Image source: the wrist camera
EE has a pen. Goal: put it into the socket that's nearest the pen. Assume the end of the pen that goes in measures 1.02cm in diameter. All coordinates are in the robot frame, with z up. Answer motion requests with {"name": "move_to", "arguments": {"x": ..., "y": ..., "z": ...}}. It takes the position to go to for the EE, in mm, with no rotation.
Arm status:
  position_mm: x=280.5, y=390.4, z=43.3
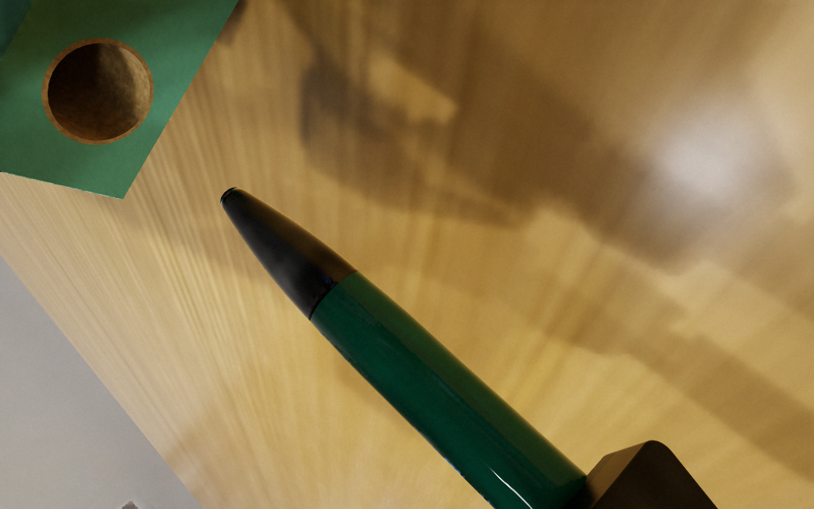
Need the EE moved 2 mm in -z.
{"name": "move_to", "arguments": {"x": 280.5, "y": 390.4, "z": 41.3}}
